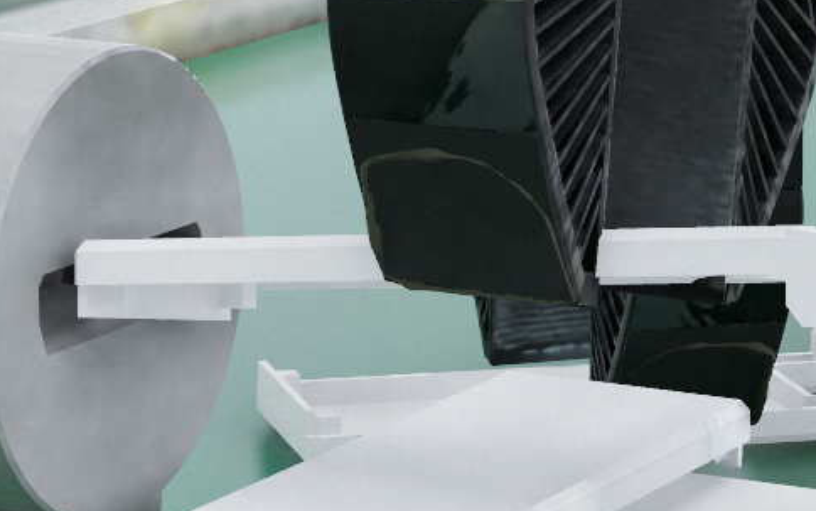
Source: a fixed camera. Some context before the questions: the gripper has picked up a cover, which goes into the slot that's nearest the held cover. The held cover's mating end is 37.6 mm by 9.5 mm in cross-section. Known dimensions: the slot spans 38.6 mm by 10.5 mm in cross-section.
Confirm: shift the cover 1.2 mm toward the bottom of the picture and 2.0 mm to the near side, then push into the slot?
Not yet. Tilt the cover's tail end 6.8 deg toward the bottom of the picture, pivoting on its leading end. Roll it 12.2 deg counterclockwise, as seen from its tail end. Then make that move, and push it straight in.
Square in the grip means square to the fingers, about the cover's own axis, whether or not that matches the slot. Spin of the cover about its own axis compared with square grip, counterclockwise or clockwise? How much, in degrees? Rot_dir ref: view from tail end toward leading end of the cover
Clockwise, 1.0 deg
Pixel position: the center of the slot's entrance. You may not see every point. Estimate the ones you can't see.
(122, 287)
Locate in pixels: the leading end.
(151, 281)
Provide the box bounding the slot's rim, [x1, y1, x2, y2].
[39, 224, 201, 353]
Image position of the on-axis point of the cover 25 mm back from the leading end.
(321, 279)
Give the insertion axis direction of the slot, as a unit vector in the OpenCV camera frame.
[-0.86, -0.11, 0.49]
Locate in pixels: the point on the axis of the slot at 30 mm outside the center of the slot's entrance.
(326, 313)
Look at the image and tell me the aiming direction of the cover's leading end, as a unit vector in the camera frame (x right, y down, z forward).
[-0.86, 0.01, 0.50]
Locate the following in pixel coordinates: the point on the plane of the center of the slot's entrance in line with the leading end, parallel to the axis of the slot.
(132, 279)
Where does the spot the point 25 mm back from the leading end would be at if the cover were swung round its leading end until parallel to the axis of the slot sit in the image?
(321, 303)
